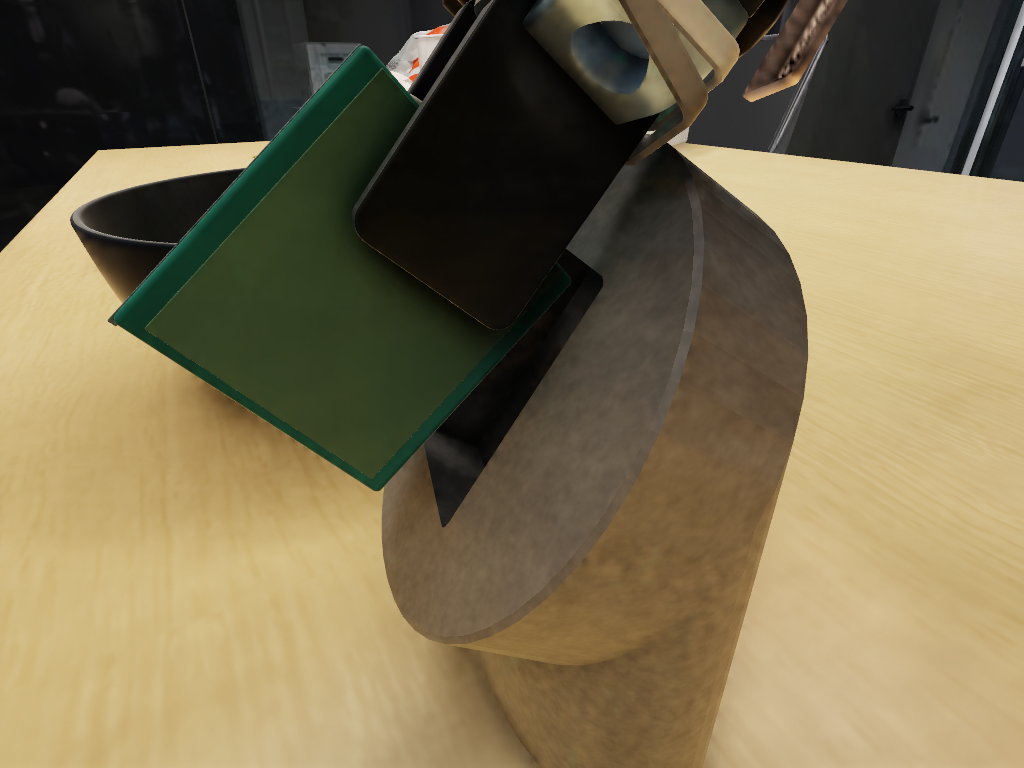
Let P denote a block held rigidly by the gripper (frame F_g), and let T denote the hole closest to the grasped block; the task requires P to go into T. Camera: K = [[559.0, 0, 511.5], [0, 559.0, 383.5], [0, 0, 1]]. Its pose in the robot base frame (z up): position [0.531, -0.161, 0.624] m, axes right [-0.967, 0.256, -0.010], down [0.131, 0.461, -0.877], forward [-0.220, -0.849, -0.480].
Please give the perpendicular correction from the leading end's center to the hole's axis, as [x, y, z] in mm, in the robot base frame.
[-0.9, 0.4, 1.5]

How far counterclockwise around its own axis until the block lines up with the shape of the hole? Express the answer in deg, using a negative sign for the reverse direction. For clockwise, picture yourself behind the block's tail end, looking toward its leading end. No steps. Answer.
-9

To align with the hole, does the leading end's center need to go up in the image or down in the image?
Up

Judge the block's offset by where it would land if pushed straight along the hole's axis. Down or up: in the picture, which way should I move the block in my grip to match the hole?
up

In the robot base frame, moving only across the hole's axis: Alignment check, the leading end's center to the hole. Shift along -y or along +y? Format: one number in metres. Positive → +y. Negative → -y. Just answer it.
0.000

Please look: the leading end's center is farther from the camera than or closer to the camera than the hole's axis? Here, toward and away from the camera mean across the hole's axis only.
Farther

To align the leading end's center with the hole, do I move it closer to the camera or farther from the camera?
Closer

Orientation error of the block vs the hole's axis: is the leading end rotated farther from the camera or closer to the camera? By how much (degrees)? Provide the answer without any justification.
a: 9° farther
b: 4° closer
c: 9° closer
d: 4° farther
d

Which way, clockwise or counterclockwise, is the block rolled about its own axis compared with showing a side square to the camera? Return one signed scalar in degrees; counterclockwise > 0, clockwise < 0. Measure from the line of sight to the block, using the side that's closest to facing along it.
-3

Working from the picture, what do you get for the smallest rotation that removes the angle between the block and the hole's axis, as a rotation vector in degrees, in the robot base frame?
[-1, 16, 1]
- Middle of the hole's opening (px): [493, 367]
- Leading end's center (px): [453, 360]
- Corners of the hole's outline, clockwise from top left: [537, 226], [607, 279], [442, 531], [419, 425]
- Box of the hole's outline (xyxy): [419, 226, 607, 531]
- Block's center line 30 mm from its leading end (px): [291, 218]
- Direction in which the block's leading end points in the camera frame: [0.65, 0.59, 0.48]
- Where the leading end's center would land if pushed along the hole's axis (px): [487, 375]
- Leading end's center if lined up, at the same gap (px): [459, 352]
